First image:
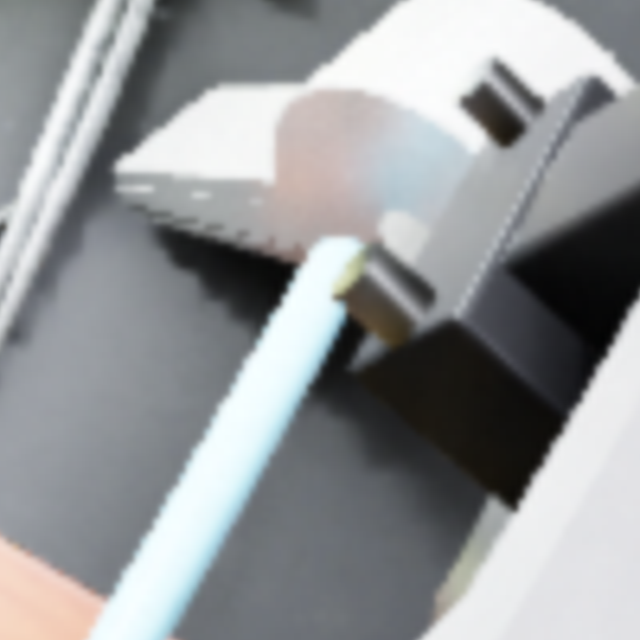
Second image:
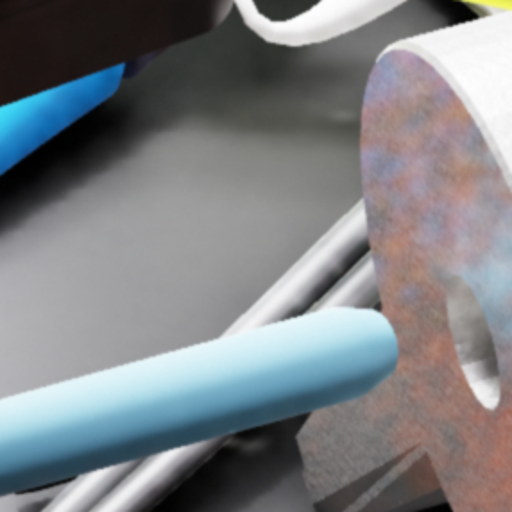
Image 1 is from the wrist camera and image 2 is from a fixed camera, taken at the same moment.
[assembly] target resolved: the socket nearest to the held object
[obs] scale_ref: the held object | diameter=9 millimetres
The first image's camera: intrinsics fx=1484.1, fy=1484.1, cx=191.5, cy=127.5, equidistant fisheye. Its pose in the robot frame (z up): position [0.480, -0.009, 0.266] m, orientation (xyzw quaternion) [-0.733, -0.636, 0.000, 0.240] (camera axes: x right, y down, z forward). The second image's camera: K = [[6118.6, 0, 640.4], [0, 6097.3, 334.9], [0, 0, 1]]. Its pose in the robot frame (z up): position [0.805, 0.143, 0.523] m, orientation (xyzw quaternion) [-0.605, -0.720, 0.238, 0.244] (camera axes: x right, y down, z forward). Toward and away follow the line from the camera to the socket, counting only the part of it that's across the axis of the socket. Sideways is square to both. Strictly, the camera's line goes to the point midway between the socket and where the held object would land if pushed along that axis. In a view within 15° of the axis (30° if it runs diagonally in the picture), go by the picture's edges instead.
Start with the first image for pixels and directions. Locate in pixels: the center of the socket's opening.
(414, 247)

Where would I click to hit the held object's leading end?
(344, 253)

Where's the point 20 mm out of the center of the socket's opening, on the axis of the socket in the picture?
(329, 329)

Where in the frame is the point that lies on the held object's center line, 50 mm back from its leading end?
(210, 495)

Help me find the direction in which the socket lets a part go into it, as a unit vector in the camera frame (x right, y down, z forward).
[0.69, -0.56, 0.46]

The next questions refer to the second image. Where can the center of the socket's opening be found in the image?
(473, 342)

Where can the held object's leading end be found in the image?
(376, 344)

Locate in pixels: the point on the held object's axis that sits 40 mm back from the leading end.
(37, 437)

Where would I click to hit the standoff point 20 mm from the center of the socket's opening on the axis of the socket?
(277, 398)

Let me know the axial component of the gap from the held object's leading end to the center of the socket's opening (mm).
7.3 mm

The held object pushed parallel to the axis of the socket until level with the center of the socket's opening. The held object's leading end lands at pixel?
(446, 324)

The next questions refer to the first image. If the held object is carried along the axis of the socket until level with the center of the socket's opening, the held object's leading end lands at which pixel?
(375, 225)

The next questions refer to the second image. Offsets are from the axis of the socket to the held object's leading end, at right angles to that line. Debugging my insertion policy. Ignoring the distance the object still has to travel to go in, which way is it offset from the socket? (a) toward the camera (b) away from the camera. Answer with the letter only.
b

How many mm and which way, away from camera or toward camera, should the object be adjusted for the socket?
7.4 mm toward the camera.

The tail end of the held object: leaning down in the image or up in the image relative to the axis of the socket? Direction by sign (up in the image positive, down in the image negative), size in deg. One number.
0

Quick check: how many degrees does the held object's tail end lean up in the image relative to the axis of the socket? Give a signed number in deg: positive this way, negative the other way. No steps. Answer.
0

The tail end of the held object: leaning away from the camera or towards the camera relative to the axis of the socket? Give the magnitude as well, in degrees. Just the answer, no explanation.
towards, 21°

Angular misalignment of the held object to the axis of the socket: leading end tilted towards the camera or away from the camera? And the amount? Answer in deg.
away, 21°

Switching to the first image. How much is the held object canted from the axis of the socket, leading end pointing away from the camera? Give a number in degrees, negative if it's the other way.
16

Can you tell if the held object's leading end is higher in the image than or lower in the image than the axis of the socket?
higher
